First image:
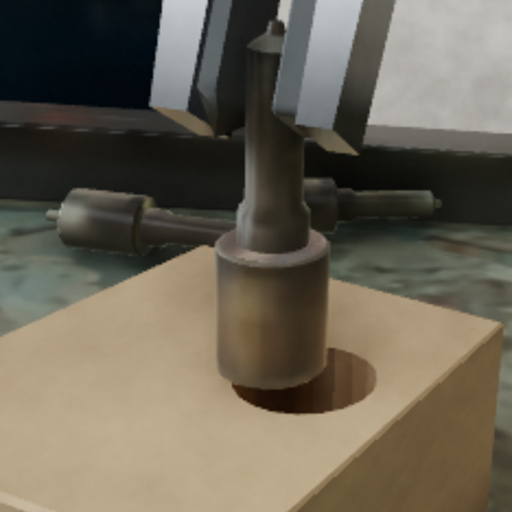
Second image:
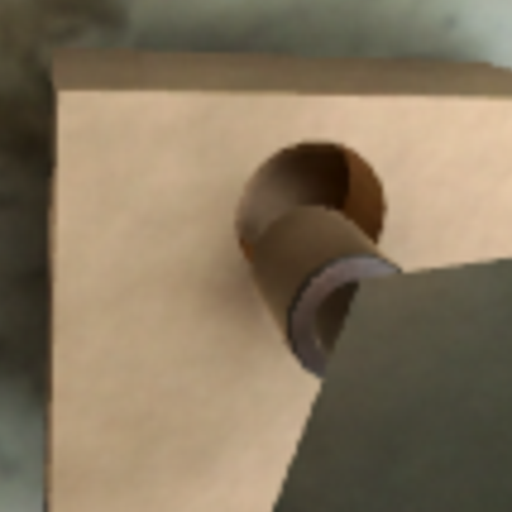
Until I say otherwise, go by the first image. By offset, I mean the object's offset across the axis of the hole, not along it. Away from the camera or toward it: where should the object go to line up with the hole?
Toward it

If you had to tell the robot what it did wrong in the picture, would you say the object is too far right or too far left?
I'd say it's too far left.
